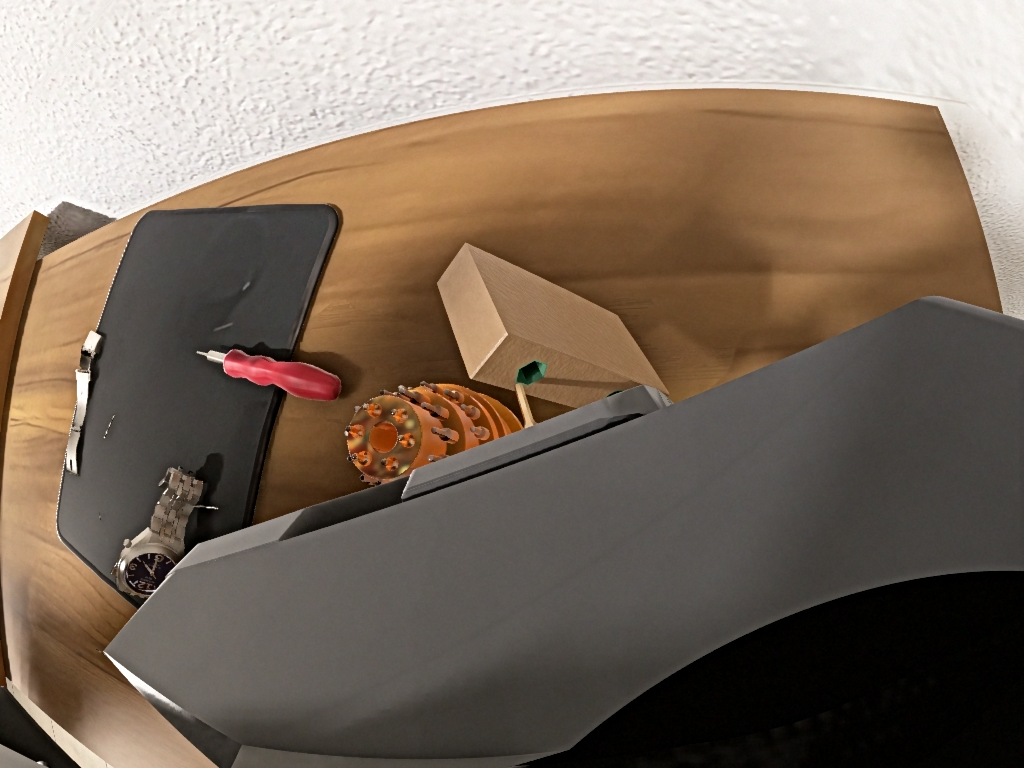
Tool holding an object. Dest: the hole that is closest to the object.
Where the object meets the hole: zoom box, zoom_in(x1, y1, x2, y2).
zoom_in(480, 340, 590, 450)
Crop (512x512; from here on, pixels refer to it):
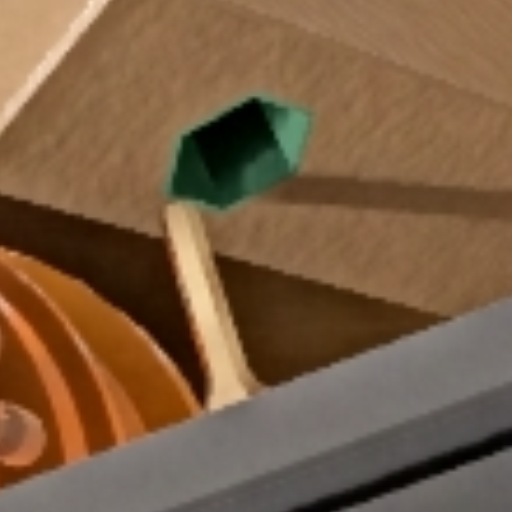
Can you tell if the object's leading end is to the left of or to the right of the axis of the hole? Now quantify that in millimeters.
3.9 mm left
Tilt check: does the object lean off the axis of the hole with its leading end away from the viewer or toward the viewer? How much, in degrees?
20 degrees toward
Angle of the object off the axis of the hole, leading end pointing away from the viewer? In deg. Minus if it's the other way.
-20
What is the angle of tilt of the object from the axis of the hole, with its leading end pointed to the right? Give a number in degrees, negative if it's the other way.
7
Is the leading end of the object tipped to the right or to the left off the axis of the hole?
right
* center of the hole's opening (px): x=238, y=154
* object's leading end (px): x=174, y=202
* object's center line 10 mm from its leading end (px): x=231, y=389
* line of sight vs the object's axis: 72 degrees
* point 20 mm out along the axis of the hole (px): x=382, y=465
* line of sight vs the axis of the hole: 51 degrees
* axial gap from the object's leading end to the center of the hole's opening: 1.4 mm
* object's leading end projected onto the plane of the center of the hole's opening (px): x=165, y=182
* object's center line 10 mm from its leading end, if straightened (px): x=240, y=354
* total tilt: 21 degrees
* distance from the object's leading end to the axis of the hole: 3.9 mm
